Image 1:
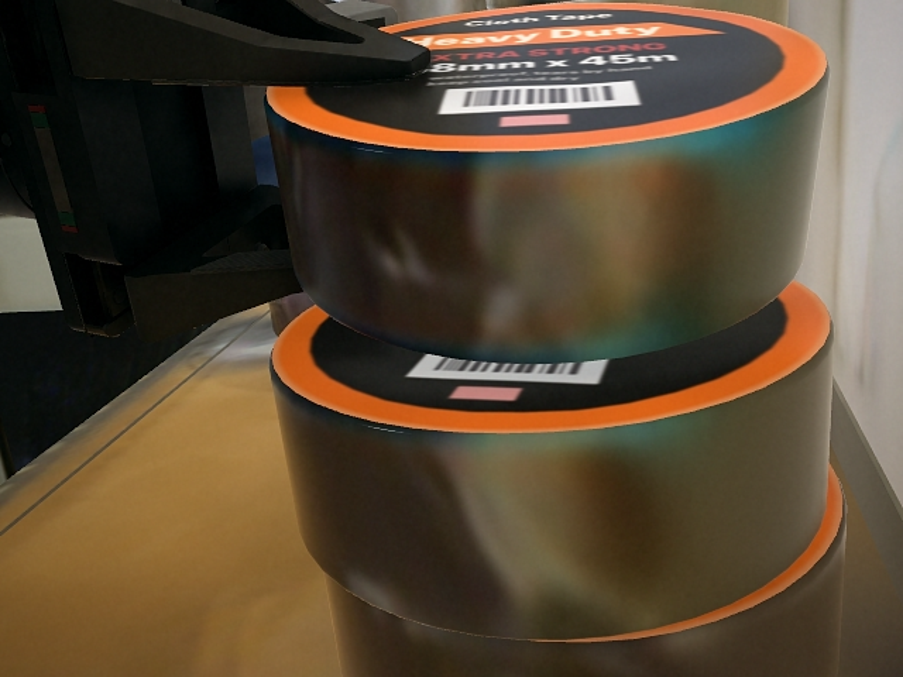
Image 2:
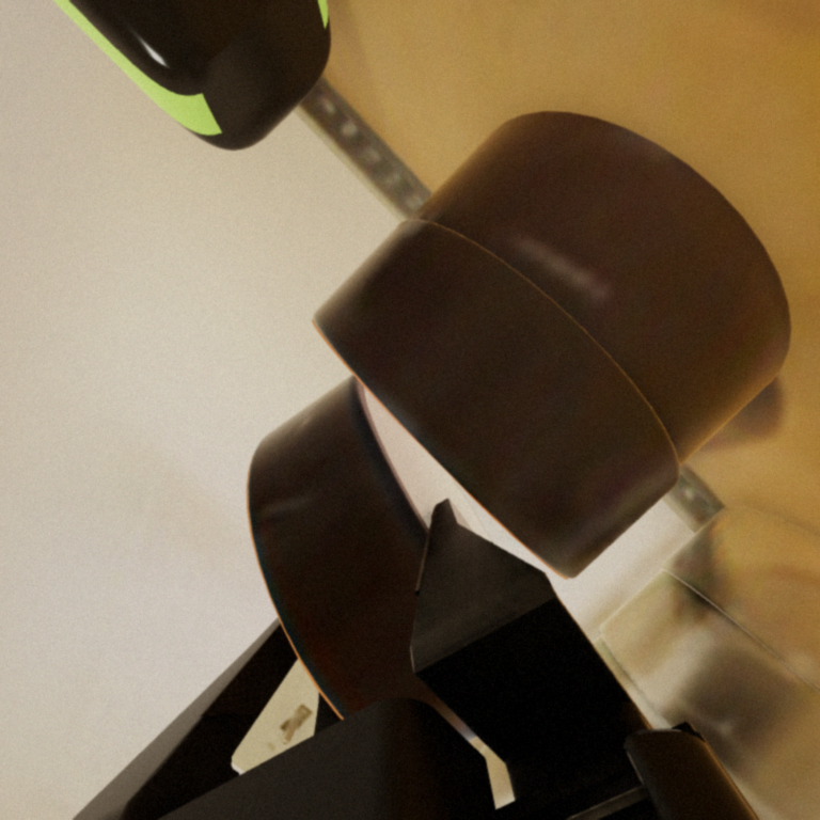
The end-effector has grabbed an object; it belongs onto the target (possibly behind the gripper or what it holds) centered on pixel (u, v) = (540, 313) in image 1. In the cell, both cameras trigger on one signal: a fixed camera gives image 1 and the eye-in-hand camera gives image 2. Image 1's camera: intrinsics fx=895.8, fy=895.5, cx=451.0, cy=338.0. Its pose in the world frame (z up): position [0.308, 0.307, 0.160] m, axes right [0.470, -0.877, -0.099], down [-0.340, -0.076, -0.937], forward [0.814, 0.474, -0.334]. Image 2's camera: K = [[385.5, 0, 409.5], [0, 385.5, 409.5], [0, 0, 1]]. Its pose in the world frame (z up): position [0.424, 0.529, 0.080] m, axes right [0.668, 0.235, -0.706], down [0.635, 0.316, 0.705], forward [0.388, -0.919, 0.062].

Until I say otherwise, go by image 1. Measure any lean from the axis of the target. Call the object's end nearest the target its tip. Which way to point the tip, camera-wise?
Toward the camera.
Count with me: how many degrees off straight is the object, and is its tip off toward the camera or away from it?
11 degrees, away from the camera.
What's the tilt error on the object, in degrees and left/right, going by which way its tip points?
2° left
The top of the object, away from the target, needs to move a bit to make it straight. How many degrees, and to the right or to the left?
2° to the left
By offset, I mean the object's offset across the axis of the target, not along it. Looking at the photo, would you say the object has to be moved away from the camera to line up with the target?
No
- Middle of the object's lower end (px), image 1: (540,231)
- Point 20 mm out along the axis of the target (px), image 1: (534,234)
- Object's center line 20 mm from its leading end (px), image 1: (538,159)
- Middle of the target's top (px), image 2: (437,439)
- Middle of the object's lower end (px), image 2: (452,506)
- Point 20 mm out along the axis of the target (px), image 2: (402,473)
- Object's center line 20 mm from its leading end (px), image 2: (411,532)
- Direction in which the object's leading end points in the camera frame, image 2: [0.82, -0.56, -0.10]
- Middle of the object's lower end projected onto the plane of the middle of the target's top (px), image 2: (479,480)
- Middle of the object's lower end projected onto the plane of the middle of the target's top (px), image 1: (544,285)
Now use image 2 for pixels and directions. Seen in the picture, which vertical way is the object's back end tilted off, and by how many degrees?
Up, 11°
